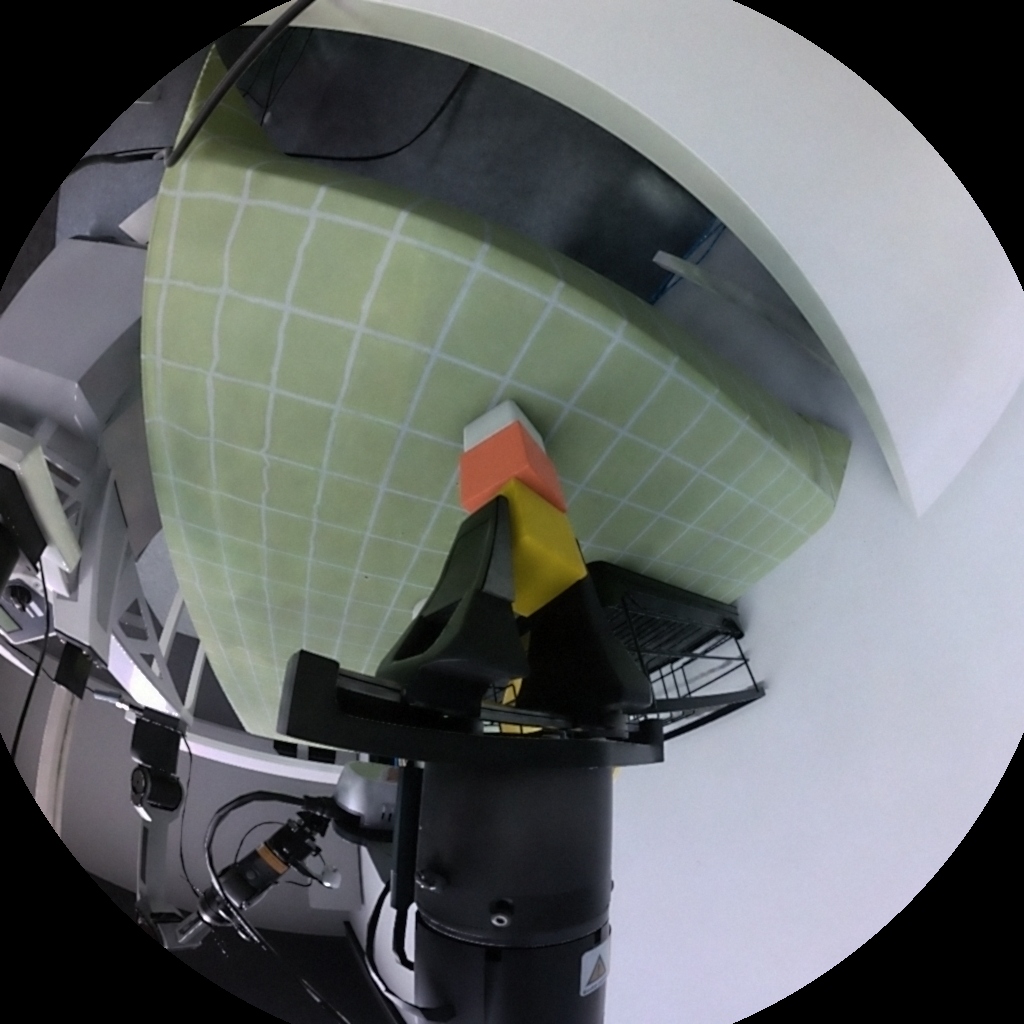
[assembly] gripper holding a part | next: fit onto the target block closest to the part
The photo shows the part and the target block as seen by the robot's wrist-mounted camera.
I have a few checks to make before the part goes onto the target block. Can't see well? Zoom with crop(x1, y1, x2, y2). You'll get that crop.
crop(400, 390, 630, 620)
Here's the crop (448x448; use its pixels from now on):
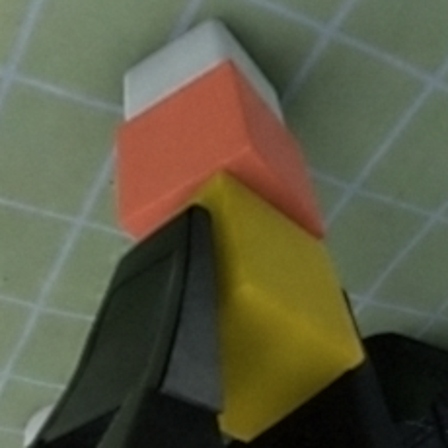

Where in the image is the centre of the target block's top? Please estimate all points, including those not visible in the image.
x=226, y=232

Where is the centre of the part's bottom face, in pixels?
x=223, y=255

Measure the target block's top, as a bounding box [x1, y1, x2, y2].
[115, 145, 329, 303]

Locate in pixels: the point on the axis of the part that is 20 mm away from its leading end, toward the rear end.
x=236, y=318

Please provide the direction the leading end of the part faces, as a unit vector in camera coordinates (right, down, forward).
[-0.13, -0.63, 0.76]

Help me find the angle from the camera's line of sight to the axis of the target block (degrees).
46

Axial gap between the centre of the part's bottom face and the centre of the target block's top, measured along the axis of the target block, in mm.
3 mm

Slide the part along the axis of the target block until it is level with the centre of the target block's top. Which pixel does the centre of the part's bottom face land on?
x=221, y=245

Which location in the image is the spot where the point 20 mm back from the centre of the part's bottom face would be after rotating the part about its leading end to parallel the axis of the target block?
x=234, y=325

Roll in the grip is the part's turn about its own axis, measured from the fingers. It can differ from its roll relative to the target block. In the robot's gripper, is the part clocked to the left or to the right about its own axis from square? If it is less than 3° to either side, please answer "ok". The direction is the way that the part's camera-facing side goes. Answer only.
right

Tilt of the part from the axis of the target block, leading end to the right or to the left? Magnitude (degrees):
1° left

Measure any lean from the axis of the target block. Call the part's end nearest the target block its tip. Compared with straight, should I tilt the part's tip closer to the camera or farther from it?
Closer to the camera.

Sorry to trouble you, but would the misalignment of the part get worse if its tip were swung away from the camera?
Yes

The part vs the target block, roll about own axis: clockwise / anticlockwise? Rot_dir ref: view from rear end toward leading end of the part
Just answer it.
anticlockwise

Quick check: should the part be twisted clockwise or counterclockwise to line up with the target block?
clockwise

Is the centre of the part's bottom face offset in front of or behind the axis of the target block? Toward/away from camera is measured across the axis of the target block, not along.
behind

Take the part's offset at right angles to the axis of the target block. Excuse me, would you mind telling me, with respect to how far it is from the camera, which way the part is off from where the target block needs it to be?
Too far from the camera
